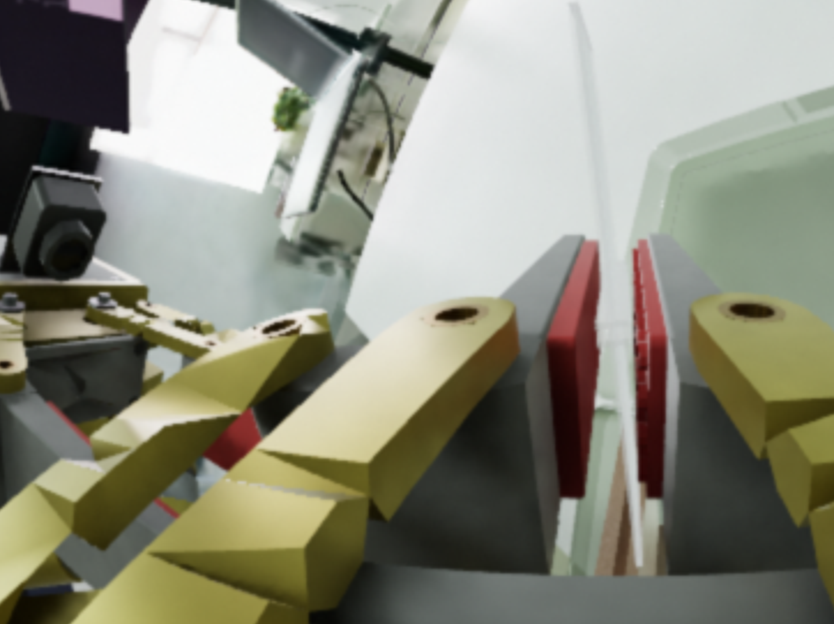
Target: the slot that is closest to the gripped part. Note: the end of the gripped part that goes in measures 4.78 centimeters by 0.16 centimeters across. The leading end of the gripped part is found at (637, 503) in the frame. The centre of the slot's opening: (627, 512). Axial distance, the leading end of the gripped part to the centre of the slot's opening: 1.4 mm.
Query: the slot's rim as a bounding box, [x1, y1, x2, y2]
[611, 460, 639, 581]
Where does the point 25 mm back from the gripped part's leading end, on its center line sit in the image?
(628, 420)
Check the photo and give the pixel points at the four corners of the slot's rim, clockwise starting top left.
(629, 460), (639, 460), (624, 581), (611, 581)
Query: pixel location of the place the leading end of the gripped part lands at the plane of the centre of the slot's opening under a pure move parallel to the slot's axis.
(637, 507)
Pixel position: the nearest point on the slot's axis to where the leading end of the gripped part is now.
(627, 508)
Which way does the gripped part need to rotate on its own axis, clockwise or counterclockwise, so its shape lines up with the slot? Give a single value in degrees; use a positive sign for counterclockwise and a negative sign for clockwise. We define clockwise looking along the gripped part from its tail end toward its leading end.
-5
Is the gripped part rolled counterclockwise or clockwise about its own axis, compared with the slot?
counterclockwise
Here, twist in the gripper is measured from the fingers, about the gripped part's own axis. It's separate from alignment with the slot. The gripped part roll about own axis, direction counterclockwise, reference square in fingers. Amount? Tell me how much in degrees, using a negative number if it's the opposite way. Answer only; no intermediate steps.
0
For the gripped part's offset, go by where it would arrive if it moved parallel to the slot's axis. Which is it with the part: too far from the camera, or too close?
Too far from the camera, 2 mm.
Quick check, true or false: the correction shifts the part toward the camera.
True
